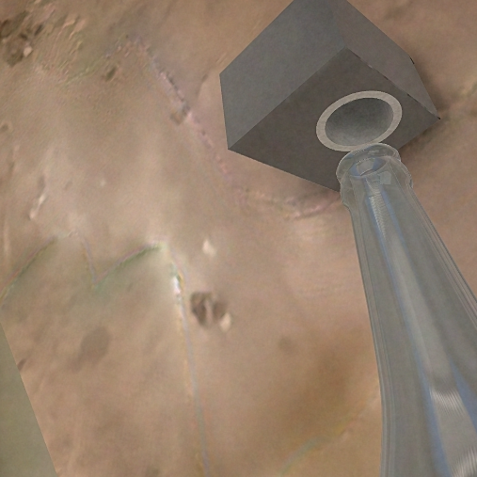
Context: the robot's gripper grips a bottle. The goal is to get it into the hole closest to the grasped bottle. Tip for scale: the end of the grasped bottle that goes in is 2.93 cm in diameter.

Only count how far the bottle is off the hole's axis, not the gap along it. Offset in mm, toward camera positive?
17.8 mm

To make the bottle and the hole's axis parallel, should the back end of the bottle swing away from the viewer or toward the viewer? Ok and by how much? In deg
2.6° toward

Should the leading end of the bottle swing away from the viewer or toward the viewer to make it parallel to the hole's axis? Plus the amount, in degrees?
2.6° away

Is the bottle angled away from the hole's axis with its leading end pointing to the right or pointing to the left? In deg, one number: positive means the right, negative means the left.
-1.1

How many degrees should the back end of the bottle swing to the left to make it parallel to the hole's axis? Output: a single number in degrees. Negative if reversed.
+1.1
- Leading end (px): (366, 161)
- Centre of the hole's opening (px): (359, 123)
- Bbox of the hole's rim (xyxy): [324, 97, 393, 145]
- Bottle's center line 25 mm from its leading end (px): (385, 213)
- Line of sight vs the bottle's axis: 58.7°
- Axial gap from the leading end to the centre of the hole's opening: 34.7 mm
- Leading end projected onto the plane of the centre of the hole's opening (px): (346, 102)
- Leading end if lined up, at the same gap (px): (379, 180)
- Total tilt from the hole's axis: 2.8°
